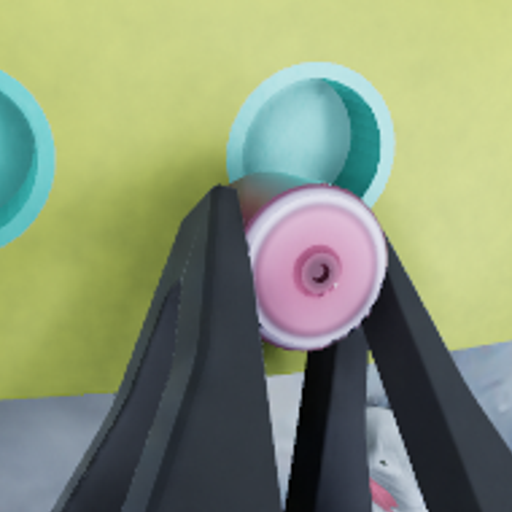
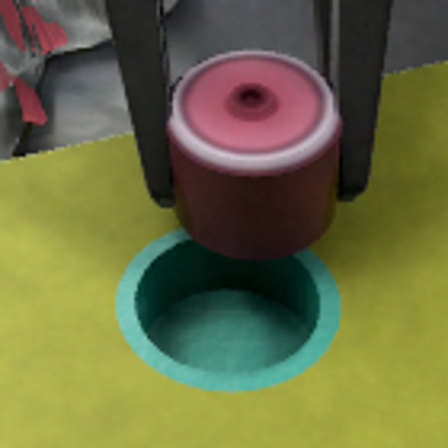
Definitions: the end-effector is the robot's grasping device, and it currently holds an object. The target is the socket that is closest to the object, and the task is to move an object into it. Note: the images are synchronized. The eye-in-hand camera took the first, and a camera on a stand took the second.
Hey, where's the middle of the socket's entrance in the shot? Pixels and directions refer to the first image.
(314, 153)

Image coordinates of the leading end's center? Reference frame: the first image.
(266, 246)

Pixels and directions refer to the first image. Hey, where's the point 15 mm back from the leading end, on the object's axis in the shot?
(303, 264)

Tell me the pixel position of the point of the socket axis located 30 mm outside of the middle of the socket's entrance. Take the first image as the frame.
(398, 197)

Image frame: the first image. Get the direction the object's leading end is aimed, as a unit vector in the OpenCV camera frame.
[-0.34, -0.09, 0.93]

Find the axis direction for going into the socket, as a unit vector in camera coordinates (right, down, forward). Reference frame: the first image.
[-0.31, -0.21, 0.93]

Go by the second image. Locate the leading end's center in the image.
(253, 193)

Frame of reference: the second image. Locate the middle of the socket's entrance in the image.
(225, 298)

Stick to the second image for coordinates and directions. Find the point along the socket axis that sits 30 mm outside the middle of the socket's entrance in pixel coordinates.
(216, 136)

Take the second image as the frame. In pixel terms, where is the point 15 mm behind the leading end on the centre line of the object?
(251, 126)

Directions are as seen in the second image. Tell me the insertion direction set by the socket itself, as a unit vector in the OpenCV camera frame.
[0.14, 0.83, 0.53]

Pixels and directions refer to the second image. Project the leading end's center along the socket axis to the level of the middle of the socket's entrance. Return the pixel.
(253, 215)

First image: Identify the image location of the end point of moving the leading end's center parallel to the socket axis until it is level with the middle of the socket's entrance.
(257, 237)

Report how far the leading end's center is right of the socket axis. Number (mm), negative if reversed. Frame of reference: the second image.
+4.7

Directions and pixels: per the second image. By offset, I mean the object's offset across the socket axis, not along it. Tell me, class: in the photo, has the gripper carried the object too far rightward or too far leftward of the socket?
It has carried it too far rightward.

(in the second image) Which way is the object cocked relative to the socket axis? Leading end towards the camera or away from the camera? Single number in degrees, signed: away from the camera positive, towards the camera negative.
+8

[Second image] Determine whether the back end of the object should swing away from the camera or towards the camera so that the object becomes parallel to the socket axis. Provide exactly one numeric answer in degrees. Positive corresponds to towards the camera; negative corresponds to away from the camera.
-8

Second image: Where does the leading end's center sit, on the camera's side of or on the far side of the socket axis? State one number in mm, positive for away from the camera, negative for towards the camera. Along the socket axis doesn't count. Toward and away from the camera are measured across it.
+17.2

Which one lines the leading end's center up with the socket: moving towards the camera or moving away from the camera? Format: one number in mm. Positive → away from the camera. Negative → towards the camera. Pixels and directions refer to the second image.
-17.2
